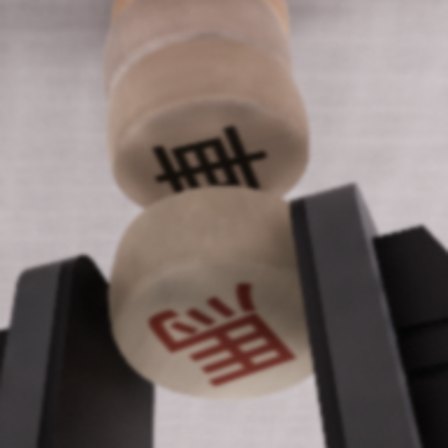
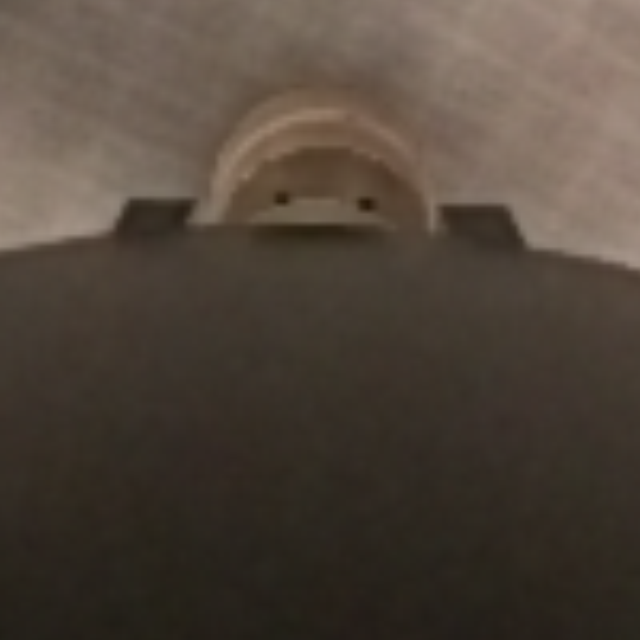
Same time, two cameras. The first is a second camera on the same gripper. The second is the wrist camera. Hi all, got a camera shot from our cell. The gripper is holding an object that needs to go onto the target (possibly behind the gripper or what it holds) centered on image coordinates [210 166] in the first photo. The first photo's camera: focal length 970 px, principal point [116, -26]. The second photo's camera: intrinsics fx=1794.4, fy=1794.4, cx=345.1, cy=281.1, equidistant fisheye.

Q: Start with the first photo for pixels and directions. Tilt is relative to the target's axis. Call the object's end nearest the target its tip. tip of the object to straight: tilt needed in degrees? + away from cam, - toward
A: -8°
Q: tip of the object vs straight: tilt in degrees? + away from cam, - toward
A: +8°
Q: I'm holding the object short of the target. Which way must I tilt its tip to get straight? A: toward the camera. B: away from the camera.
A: A
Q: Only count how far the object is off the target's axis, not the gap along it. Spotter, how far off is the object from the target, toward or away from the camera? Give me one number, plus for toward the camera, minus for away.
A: -2.6 mm
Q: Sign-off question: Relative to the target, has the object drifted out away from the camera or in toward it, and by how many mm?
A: Out away from the camera, 2.6 mm
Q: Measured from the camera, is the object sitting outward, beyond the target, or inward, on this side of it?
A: Outward
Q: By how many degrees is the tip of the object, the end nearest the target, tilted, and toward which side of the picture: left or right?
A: 3° to the right
